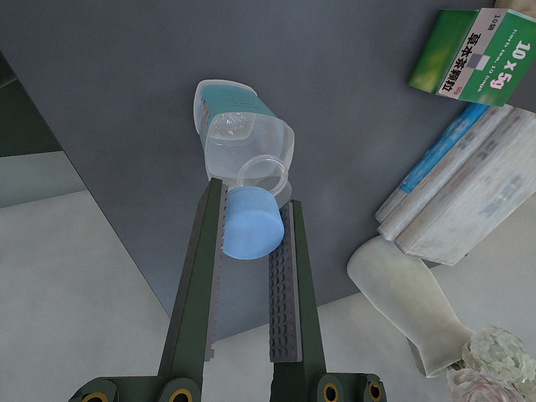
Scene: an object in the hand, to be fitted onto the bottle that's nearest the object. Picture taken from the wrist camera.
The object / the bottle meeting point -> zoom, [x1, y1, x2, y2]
[150, 100, 330, 280]
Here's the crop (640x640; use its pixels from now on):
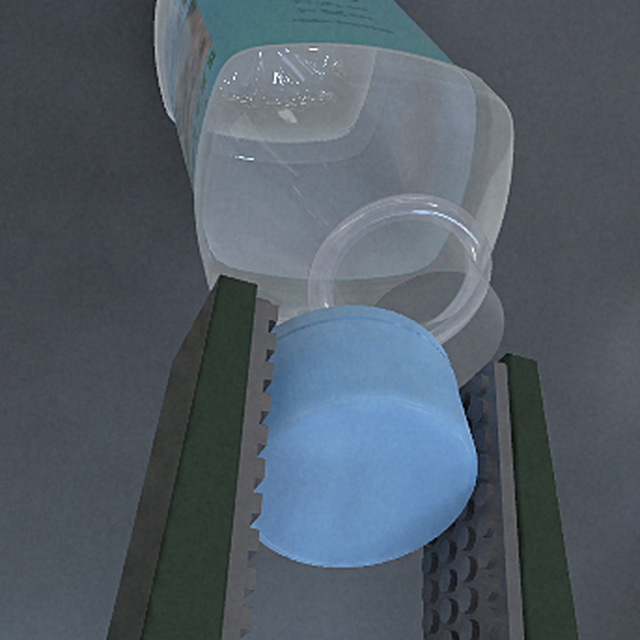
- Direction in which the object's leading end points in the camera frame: [-0.17, -0.61, 0.77]
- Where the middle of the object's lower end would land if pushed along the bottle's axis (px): (296, 274)
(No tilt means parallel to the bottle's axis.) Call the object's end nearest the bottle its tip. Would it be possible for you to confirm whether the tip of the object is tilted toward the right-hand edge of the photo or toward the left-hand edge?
It is tilted toward the right-hand edge.
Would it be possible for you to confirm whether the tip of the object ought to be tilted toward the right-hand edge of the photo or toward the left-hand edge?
It ought to be tilted toward the left-hand edge.
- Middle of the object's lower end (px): (343, 395)
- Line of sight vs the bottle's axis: 36°
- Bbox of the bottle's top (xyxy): [309, 198, 492, 360]
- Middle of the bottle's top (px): (402, 283)
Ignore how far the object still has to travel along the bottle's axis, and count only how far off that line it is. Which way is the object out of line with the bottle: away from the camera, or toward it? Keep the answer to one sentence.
It is out of line toward the camera.
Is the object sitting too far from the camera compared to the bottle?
No
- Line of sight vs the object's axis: 41°
